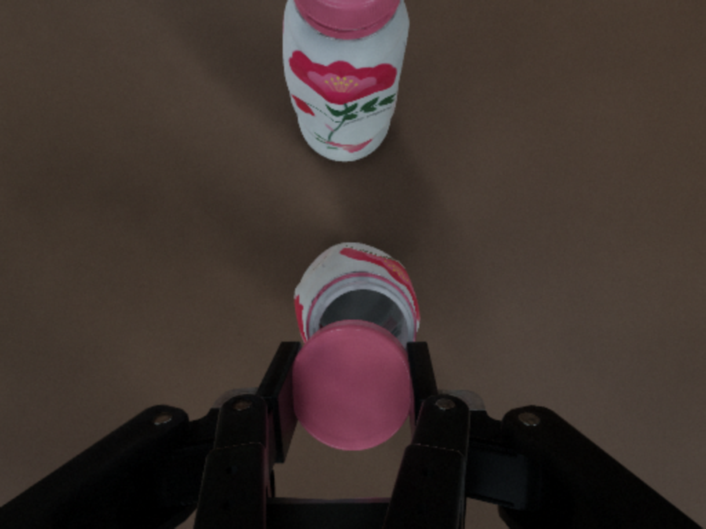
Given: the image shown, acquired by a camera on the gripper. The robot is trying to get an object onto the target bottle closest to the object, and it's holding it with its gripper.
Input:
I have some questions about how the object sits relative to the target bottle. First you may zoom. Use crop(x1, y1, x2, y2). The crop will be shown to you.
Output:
crop(250, 229, 550, 529)
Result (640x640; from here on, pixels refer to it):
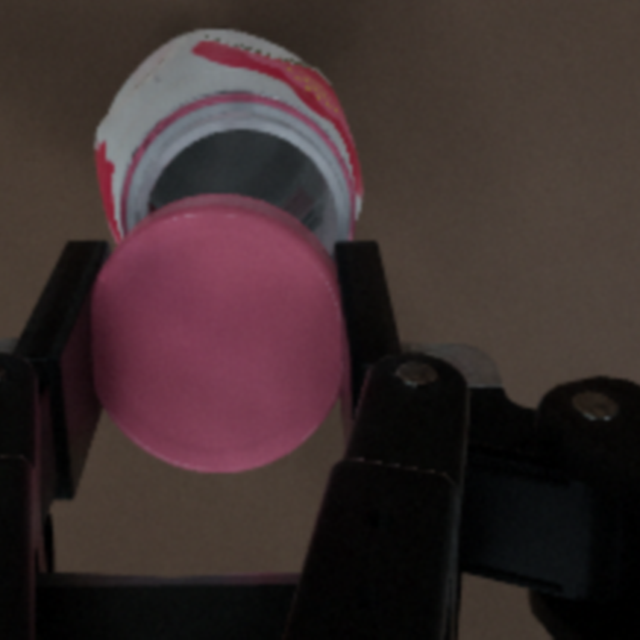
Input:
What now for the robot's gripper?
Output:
Swing the object's rear end 5° to the right, pivoting on its leading end. Move the object 3.4 mm to the right and 14.7 mm toward the top of the picture. Then push it straight on.
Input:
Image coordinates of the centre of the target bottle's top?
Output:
(241, 224)
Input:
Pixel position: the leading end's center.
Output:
(220, 320)
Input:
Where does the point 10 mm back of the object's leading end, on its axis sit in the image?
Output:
(216, 337)
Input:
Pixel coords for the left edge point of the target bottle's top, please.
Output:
(132, 225)
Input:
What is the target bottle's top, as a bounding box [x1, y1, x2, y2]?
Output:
[133, 116, 350, 332]
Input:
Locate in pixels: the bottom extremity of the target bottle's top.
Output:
(241, 333)
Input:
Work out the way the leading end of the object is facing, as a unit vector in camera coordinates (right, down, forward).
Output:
[0.06, -0.01, 1.00]
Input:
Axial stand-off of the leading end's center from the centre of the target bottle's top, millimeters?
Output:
Can't tell exactly from nearly end-on: probably 0 to 15 mm. A side view would settle it.
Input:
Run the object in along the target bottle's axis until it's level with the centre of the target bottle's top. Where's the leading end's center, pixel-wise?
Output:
(220, 316)
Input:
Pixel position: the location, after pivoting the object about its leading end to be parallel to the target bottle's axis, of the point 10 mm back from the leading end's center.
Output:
(222, 339)
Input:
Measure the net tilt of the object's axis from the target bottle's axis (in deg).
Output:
5
